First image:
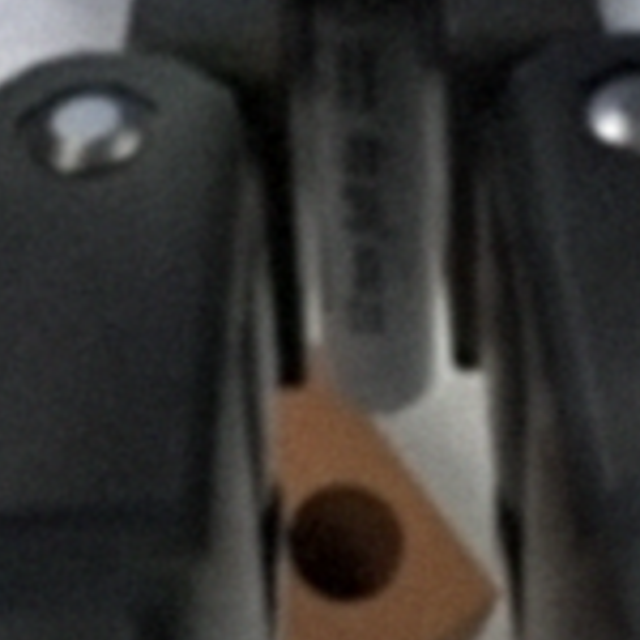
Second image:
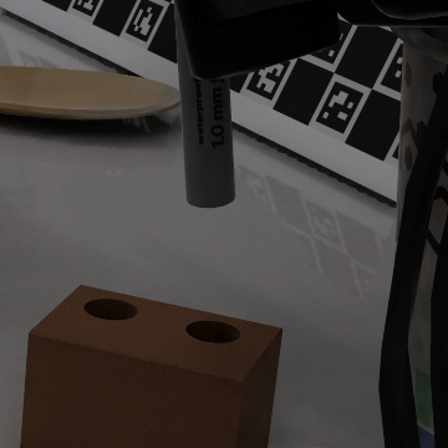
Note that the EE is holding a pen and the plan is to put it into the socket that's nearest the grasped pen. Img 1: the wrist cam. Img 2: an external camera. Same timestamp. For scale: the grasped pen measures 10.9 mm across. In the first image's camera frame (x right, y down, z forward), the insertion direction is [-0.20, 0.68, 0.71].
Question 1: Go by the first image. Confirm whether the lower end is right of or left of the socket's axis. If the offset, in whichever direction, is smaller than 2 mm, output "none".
left

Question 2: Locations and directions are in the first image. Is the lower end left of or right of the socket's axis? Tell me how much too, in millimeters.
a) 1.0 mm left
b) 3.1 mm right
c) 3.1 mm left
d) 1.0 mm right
c

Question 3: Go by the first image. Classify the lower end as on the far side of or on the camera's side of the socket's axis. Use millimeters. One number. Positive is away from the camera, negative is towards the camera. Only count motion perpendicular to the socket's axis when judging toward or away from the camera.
3.0

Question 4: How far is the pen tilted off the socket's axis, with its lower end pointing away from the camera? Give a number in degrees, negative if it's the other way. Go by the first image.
4

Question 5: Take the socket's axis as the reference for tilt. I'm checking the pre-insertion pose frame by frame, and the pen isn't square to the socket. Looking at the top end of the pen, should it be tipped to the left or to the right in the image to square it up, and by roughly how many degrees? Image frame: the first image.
To the right, about 10°

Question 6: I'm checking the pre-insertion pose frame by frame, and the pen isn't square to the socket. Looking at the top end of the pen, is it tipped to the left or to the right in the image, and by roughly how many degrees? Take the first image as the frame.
To the left, about 10°
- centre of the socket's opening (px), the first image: [346, 541]
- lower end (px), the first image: [379, 359]
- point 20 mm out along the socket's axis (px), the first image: [379, 455]
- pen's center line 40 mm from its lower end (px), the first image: [370, 91]
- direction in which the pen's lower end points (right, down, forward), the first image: [-0.01, 0.69, 0.72]
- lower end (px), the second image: [210, 197]
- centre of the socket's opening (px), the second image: [213, 331]
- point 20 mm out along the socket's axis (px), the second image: [222, 249]
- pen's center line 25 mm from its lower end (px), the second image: [204, 92]
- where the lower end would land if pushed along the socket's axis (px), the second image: [196, 326]
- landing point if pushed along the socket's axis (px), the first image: [328, 504]

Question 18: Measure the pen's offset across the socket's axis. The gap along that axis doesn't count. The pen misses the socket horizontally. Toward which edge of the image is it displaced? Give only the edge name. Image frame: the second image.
left

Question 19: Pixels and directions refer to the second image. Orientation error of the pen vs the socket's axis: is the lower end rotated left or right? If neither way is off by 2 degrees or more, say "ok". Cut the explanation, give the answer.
right
